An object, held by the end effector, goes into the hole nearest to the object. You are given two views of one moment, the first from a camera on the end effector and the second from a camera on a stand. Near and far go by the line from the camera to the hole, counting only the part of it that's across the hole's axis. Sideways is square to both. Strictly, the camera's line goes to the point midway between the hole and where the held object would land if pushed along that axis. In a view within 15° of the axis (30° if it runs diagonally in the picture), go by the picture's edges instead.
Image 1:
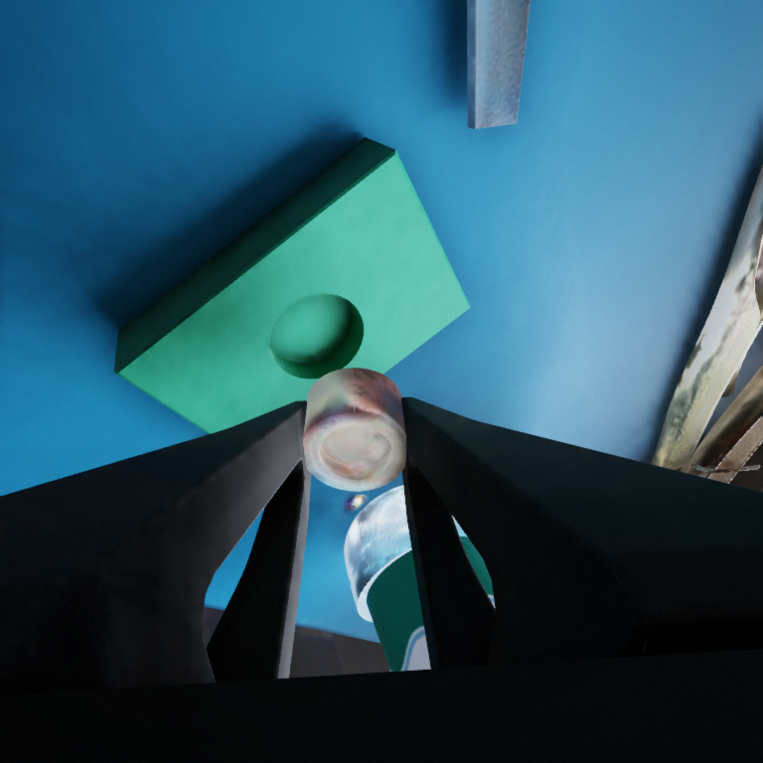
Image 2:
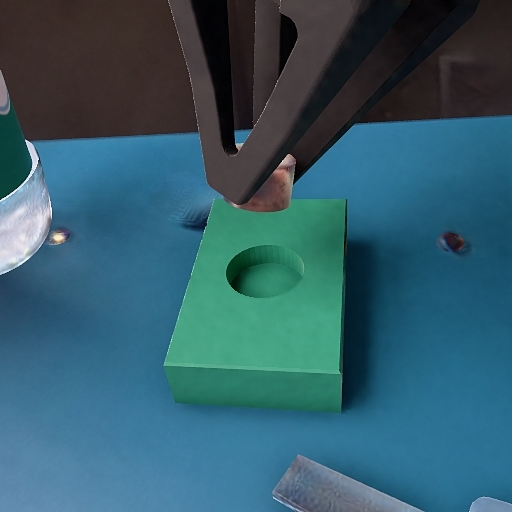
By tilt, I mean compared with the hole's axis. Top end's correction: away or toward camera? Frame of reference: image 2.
toward
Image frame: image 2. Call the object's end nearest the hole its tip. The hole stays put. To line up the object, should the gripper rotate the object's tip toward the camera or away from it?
Rotate the tip 15.5° away from the camera.
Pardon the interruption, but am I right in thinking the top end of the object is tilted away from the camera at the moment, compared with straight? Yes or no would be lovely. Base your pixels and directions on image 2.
Yes
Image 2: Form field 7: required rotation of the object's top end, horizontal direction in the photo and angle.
Left, 13.1°
